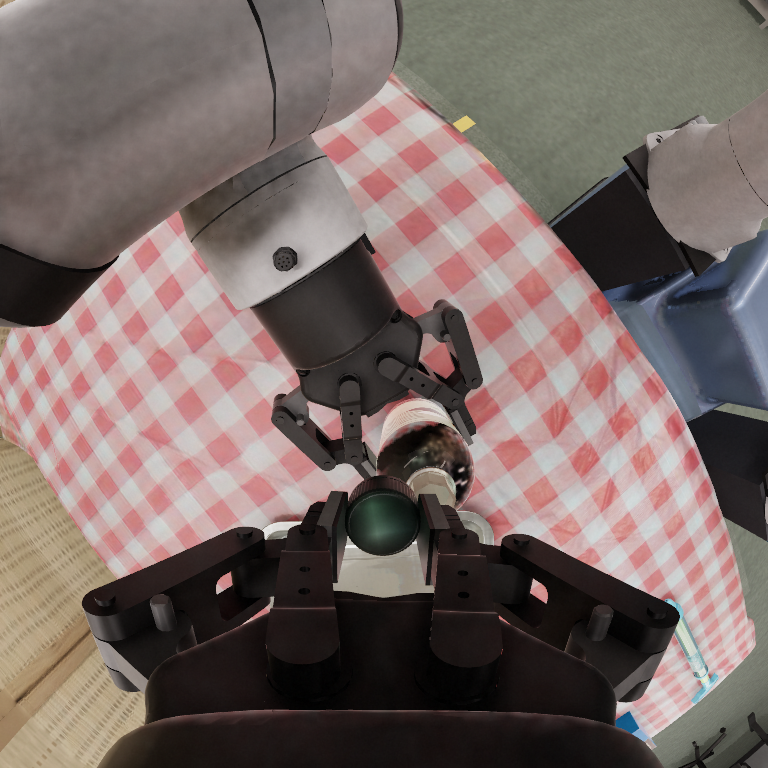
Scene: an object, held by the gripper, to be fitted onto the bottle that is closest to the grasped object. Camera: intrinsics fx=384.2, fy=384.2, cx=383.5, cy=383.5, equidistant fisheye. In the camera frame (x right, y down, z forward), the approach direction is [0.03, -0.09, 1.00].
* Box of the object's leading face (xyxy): [348, 474, 418, 538]
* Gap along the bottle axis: 33.1 mm
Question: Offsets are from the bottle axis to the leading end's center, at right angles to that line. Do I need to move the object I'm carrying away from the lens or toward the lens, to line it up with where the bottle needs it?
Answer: I need to move it away from the lens.
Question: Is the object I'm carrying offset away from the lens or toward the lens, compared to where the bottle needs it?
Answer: It's offset toward the lens.
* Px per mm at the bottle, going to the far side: 1.8
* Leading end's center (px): (382,507)
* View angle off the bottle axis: 23°
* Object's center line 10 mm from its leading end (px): (382,517)
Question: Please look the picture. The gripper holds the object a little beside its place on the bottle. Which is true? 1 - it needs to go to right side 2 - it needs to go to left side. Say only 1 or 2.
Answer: 1
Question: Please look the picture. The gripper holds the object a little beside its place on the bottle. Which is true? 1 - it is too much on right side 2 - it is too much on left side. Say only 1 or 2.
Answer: 2
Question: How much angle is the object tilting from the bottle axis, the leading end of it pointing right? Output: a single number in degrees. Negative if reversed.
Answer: -2
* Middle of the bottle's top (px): (432,503)
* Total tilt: 2°
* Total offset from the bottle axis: 27.1 mm
